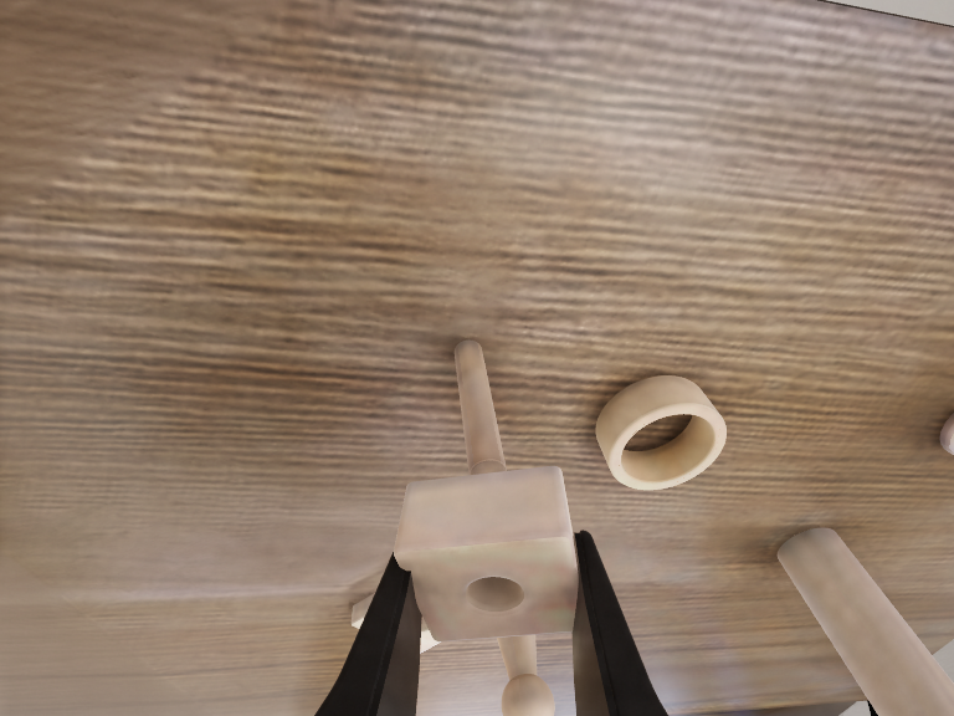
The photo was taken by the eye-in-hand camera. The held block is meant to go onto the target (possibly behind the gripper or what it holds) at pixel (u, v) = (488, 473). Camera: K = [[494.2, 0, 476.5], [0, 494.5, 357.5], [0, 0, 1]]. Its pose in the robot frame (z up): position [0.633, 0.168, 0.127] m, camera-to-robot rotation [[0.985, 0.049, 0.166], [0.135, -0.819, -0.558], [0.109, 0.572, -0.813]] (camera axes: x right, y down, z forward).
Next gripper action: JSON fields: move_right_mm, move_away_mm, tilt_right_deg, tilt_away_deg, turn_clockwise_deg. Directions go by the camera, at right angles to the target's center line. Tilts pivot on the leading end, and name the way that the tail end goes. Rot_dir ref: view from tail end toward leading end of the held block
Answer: {"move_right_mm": 0.2, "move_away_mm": 2.1, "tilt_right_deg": 8, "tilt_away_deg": 4, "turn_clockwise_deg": 0}
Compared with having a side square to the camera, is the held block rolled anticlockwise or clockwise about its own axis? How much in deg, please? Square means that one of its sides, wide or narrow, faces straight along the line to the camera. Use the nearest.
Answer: 11 deg anticlockwise
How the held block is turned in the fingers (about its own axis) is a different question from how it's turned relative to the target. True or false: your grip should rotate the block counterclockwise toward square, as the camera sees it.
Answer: False
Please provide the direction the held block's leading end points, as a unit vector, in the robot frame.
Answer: [0.15, -0.03, -0.99]
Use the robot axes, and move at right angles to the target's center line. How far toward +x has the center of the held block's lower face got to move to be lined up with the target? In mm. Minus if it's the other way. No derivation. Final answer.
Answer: 0.7
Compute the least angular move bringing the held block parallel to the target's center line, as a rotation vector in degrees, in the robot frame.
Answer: [2, 9, 0]
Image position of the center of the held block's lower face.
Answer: [495, 522]
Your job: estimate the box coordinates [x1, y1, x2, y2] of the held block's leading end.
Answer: [404, 462, 577, 572]
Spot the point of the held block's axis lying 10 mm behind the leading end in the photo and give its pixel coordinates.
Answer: [495, 566]
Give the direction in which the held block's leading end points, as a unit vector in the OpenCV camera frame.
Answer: [0.04, -0.54, 0.84]
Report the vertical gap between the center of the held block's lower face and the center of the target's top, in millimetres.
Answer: 14.7
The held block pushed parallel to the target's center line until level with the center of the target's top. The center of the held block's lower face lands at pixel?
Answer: [486, 467]
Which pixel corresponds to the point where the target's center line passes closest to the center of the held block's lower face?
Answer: [497, 528]
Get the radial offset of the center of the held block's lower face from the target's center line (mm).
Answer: 2.1
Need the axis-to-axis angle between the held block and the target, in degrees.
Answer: 9
